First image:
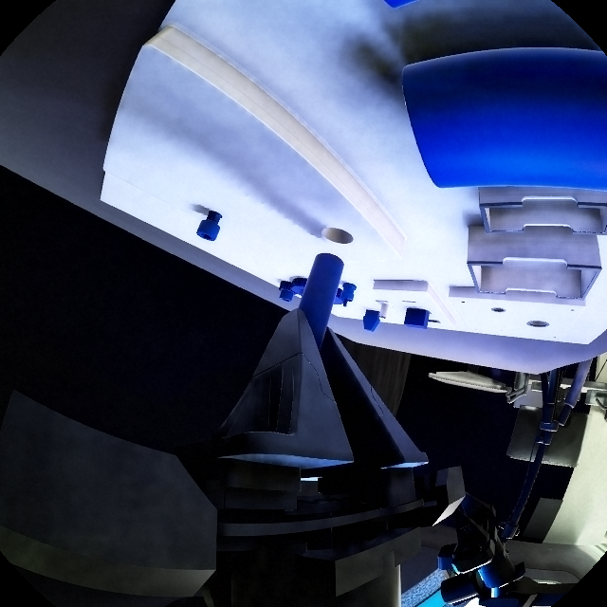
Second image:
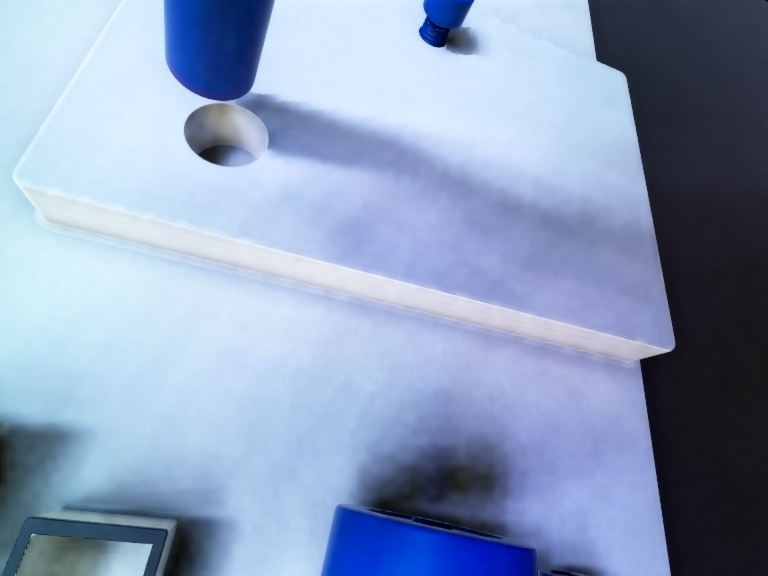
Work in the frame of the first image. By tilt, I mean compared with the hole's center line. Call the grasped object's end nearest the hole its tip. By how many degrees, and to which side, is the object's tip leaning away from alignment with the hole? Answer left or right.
2 degrees, right
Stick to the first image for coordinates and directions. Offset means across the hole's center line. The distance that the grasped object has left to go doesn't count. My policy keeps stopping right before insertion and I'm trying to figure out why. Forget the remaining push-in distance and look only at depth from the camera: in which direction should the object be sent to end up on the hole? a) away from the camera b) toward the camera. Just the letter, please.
b
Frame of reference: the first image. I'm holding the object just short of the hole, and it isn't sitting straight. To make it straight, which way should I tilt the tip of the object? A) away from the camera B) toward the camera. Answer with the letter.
B
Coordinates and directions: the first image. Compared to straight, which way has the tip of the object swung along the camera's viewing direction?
Away from the camera
